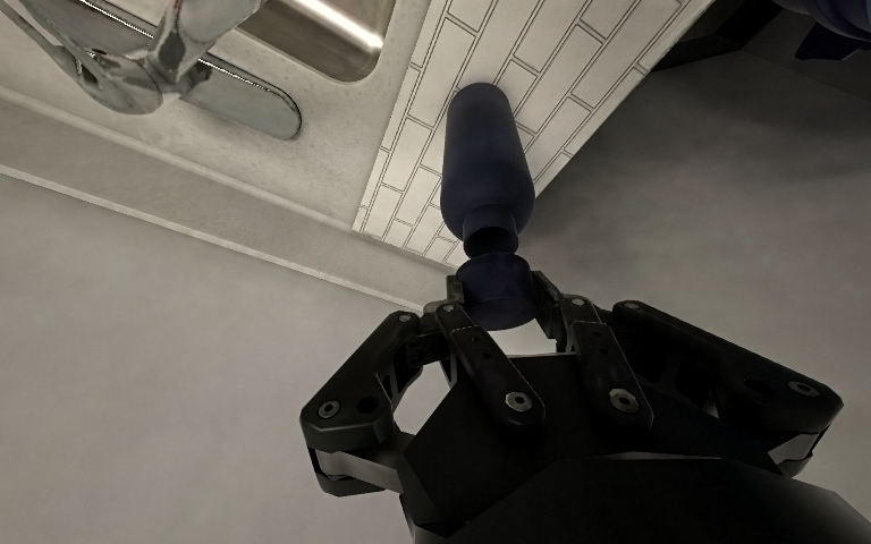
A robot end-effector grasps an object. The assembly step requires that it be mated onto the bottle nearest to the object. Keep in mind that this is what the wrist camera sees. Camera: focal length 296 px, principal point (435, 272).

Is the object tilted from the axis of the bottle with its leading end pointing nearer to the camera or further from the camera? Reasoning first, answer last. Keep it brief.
If it were straight, the object would be seen about 49° from end-on
It's seen about 59° from end-on
Its back end leans 59 - 49 = 10° further from the camera, so its leading end points nearer to the camera
Answer: Nearer

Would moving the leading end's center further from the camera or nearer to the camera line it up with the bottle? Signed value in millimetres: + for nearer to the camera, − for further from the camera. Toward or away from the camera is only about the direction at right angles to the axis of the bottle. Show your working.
Leading end at (491, 273), bottle at (490, 245)
Gap along the axis ≈ 31.7 mm
Pushed straight on, it lands at (488, 236)
Its miss has a component of 9.1 px nearer to the camera
Scale that way ≈ 1.12 px/mm
Offset = 9.1 / 1.12 = 8.1 mm
Answer: -8.1

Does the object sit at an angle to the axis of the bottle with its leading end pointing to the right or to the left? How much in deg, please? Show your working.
Leading end at (491, 273)
20 mm back along its center line: (496, 304)
If it were straight, that would be at (494, 301)
The difference has a component of 2.2 px to the right
At about 1.9 px/mm, that's 2.2 / 1.9 = 1.2 mm
Its back end leans asin(1.2 / 20) = 3° that way, so its leading end points to the left
Answer: Left, 3 deg
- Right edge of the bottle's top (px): (518, 242)
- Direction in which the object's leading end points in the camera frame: [-0.04, -0.84, 0.54]
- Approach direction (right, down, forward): [0.06, -0.75, 0.66]
